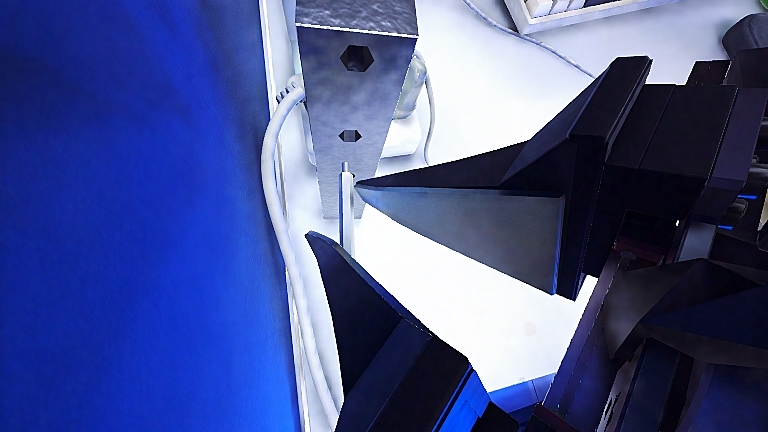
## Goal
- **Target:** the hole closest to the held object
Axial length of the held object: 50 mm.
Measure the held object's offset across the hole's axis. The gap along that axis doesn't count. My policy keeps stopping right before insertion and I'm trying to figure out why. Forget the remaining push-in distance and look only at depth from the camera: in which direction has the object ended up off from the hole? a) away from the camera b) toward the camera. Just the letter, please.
a
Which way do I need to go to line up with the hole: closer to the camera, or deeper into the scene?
Closer to the camera.
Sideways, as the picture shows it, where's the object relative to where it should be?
Too far left
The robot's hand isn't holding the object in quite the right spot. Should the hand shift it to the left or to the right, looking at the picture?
It should shift it to the right.
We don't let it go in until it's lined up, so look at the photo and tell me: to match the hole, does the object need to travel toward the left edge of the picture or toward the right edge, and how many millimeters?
Toward the right edge, 2.1 mm
